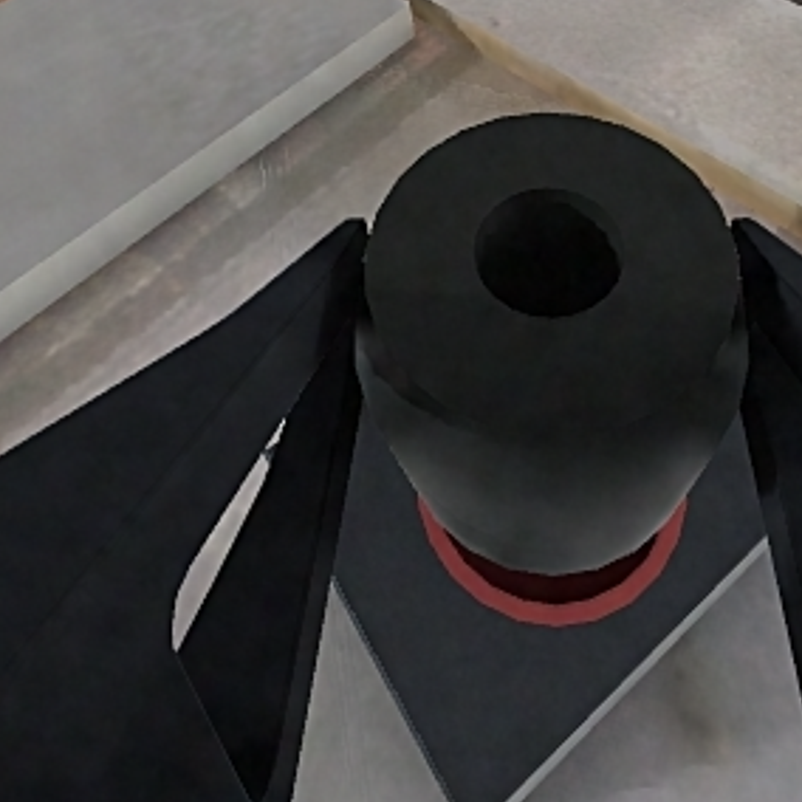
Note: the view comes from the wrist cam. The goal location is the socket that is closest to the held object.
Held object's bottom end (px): [547, 405]
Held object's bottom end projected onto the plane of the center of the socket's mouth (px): [546, 511]

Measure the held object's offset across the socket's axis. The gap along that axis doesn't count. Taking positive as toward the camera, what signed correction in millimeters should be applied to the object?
-9.1 mm

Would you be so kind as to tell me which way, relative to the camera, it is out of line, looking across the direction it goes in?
Toward the camera

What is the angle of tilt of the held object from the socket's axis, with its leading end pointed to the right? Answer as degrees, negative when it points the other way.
0
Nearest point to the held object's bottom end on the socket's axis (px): [552, 352]
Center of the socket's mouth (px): [550, 466]
